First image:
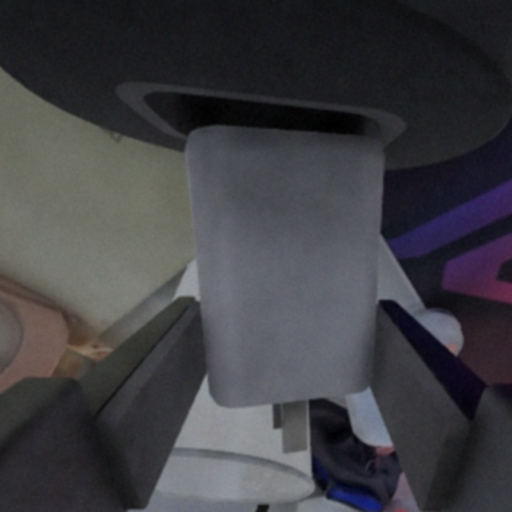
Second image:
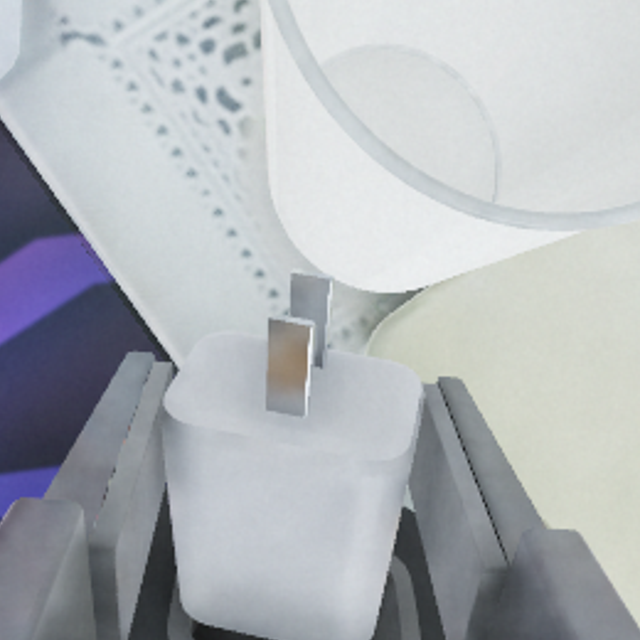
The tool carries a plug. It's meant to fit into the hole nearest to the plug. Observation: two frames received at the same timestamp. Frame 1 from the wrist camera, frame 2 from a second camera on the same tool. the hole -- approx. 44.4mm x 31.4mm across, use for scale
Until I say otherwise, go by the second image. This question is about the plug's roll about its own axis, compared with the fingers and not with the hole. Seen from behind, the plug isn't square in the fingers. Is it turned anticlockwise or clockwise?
clockwise

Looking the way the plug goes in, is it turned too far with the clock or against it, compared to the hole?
With it

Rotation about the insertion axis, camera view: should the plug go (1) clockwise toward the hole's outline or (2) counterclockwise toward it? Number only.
2

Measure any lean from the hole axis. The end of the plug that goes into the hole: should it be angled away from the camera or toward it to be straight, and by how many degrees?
Toward the camera, 6°

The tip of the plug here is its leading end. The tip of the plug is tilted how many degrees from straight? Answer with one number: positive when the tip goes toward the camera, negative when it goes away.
-6°

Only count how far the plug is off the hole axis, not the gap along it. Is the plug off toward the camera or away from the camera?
toward the camera

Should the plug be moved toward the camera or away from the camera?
away from the camera

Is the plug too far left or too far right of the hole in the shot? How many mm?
Left, 3 mm

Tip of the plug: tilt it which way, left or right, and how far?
5° to the left

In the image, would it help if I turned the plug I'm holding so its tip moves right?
No
